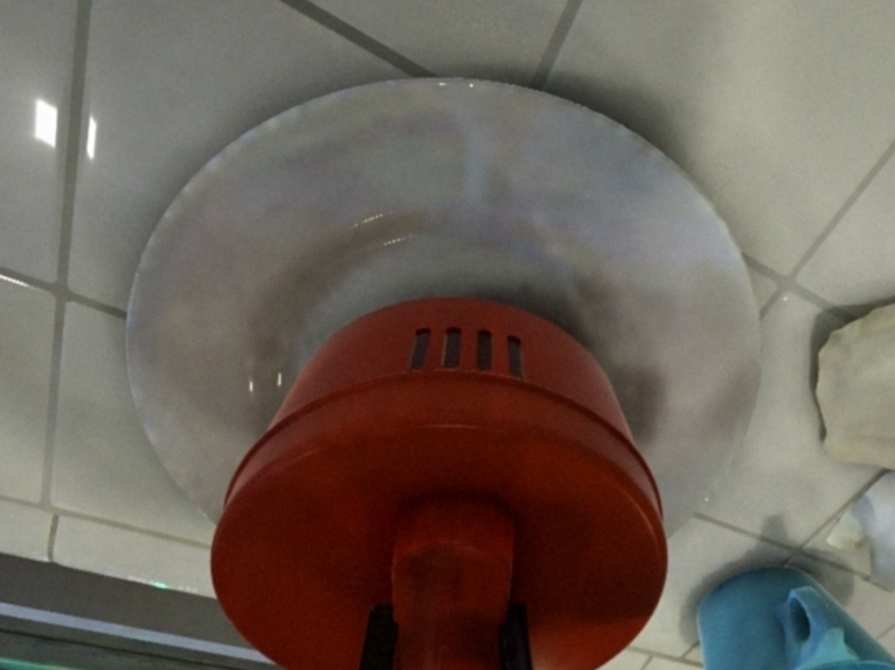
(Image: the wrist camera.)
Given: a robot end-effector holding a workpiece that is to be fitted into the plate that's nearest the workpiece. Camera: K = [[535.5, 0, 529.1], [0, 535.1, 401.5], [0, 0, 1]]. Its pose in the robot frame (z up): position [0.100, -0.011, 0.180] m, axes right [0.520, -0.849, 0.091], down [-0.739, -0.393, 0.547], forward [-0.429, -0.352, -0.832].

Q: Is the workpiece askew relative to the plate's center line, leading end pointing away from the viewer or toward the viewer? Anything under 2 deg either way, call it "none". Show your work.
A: Leading end at [461, 451]
50 mm back along its center line: [455, 564]
If it were straight, that would be at [458, 562]
The difference has a component of 2.0 px away from the viewer
At about 2.37 px/mm, that's 2.0 / 2.37 = 0.8 mm
Its tail end leans asin(0.8 / 50) = 1° that way, so its leading end points toward the viewer
Answer: none

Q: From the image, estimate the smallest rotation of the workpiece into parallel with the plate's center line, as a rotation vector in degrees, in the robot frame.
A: [1, 1, 0]

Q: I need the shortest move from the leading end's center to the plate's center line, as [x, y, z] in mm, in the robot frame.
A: [8.3, 5.5, 0.0]

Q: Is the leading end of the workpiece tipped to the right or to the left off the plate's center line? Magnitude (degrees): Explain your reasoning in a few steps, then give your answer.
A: Leading end at [461, 451]
50 mm back along its center line: [455, 564]
If it were straight, that would be at [458, 562]
The difference has a component of 3.5 px to the left
At about 3.56 px/mm, that's 3.5 / 3.56 = 1.0 mm
Its tail end leans asin(1.0 / 50) = 1° that way, so its leading end points to the right
Answer: Right, 1 deg

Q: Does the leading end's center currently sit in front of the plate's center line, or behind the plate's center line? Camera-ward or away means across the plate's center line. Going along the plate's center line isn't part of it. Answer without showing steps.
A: Behind

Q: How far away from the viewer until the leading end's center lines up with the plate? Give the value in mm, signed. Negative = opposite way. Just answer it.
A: -9.9

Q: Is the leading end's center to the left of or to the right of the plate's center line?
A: Right

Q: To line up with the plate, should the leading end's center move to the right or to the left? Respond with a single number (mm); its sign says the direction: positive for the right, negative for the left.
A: -1.3

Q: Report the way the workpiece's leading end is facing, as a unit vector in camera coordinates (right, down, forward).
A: [-0.07, -0.56, 0.83]

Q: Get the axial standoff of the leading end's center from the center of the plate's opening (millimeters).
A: 2.4 mm

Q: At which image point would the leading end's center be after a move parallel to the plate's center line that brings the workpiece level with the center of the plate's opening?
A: [461, 447]

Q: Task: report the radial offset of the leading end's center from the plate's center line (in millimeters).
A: 9.9 mm
